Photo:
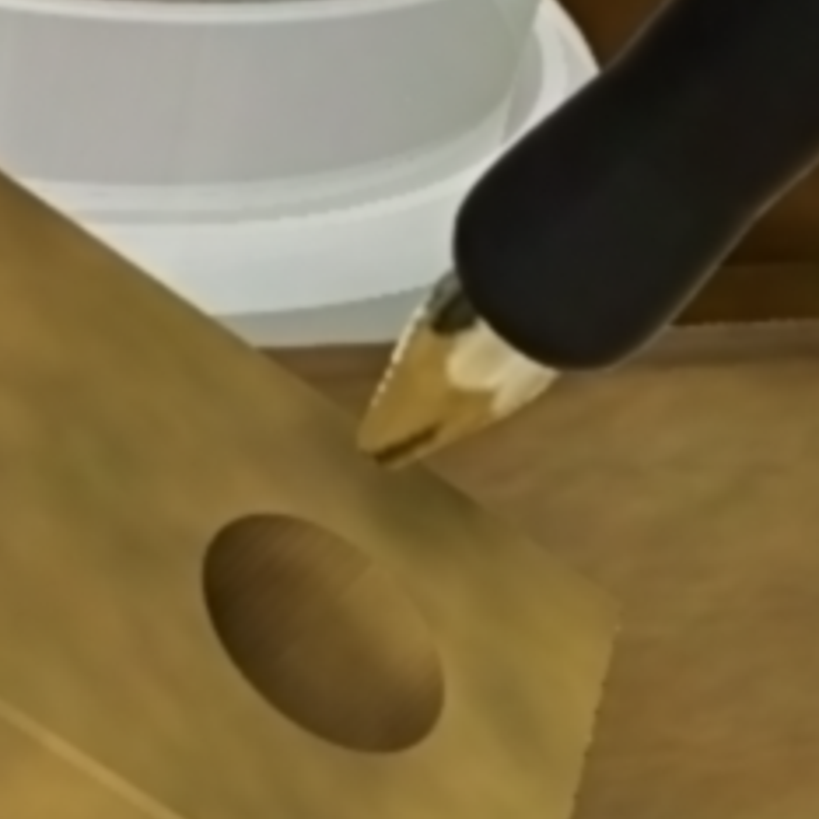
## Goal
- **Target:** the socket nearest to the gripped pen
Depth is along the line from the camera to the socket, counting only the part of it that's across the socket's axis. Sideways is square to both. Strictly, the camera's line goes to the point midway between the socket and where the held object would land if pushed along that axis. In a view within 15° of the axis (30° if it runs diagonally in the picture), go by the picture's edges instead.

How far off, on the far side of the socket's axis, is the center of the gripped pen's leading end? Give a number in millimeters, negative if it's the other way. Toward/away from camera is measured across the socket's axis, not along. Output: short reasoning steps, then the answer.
Leading end at (376, 451), socket at (325, 632)
Gap along the axis ≈ 11.0 mm
Pushed straight in, it lands at (260, 568)
Its miss has a component of 0.6 px away from the camera
Scale that way ≈ 11.19 px/mm
Offset = 0.6 / 11.19 = 0.1 mm
So: 0.1

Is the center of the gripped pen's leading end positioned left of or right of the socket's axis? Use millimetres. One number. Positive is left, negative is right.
4.9
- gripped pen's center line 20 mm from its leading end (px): (601, 222)
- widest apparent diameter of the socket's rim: 291 px
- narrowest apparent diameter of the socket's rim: 175 px
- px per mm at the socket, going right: 18.5
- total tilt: 0°
